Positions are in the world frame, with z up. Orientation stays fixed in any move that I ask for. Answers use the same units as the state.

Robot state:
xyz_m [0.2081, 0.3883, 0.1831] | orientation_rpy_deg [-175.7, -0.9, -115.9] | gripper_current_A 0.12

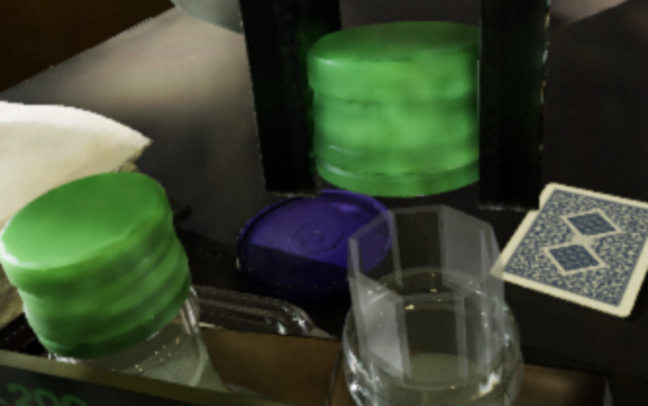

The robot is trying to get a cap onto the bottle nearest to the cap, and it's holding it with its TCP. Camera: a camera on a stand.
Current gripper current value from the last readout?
0.12 A
